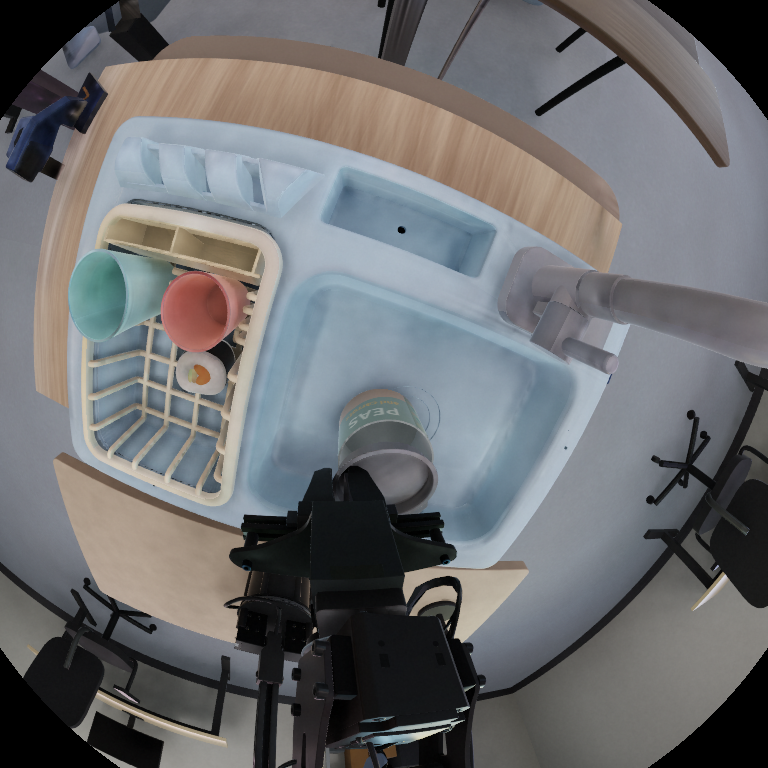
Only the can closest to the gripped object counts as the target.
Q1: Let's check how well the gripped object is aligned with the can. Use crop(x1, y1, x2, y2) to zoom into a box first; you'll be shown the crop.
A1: crop(310, 380, 480, 550)
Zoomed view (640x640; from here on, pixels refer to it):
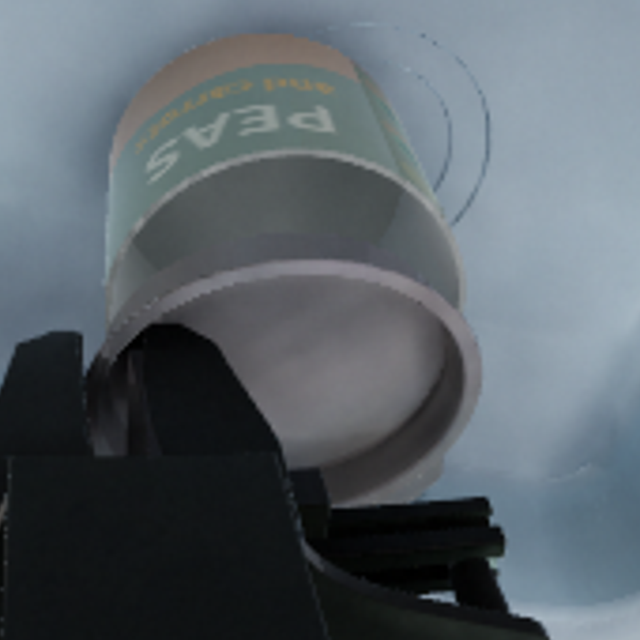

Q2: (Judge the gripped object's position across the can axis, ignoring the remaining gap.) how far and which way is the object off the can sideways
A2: 3.4 mm left

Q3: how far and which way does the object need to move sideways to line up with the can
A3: 3.4 mm right

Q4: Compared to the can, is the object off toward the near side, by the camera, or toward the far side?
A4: Toward the far side, 5.3 mm.

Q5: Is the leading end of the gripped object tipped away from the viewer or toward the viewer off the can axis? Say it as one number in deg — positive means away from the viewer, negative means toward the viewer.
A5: -11
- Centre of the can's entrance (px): (287,312)
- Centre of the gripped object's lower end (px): (276,363)
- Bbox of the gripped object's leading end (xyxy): [101, 231, 447, 469]
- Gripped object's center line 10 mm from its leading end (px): (284,407)
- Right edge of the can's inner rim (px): (459,278)
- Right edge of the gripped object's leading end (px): (448,329)
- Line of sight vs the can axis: 34°
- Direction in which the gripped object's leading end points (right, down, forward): [-0.13, -0.51, 0.85]
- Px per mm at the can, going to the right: 5.8
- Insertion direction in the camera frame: [-0.10, -0.33, 0.94]
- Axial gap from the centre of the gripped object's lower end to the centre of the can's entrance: 6.7 mm
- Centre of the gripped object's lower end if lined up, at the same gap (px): (291,334)
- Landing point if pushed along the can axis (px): (272,341)
